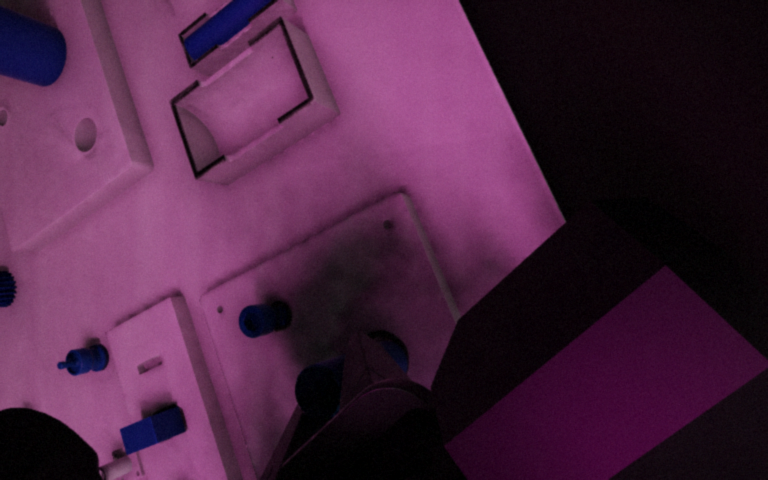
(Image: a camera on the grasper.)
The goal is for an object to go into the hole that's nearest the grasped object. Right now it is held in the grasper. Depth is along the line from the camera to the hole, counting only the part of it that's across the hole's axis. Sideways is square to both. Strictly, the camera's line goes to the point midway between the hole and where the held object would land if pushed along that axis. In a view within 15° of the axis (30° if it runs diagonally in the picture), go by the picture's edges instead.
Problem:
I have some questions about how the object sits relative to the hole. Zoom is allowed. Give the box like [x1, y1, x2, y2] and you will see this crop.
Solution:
[280, 290, 460, 470]
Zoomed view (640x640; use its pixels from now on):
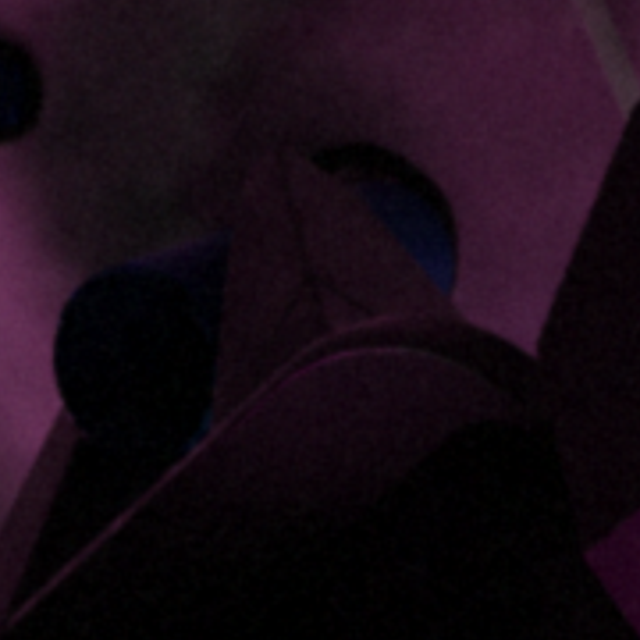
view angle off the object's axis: 27°
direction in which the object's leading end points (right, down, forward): [0.43, 0.04, 0.90]
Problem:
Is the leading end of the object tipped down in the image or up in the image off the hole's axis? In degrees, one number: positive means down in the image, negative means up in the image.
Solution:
2
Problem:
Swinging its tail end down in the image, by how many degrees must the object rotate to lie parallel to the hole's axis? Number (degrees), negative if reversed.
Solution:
2
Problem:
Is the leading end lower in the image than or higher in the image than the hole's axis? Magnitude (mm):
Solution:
lower, 1.8 mm
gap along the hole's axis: 1.9 mm
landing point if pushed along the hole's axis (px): x=394, y=252
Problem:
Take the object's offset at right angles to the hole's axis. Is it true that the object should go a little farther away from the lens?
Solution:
Yes
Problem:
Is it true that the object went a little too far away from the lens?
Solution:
No
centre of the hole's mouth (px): x=364, y=248
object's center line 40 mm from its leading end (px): x=192, y=340
